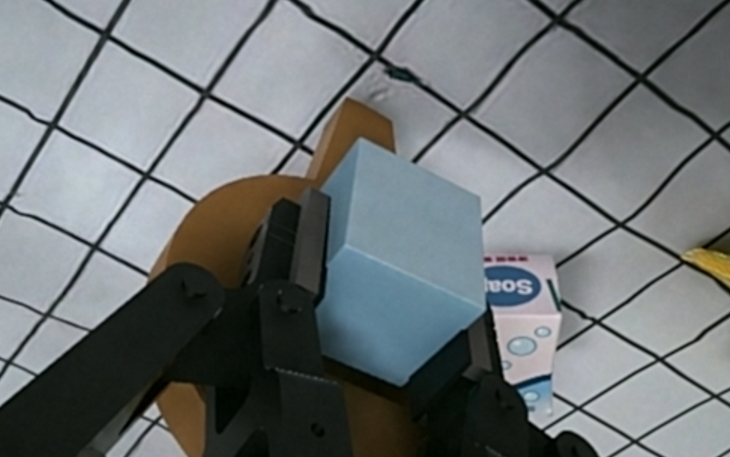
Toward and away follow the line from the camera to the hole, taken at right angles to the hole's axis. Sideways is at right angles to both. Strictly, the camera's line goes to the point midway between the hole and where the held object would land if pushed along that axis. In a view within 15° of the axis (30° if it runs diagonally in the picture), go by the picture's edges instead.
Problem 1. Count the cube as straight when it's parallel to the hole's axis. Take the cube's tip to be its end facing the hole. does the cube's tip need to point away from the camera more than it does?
no

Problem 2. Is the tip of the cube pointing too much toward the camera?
No

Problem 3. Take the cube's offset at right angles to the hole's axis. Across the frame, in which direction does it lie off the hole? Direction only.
left

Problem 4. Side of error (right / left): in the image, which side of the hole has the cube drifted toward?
Left

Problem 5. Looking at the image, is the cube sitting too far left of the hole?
Yes
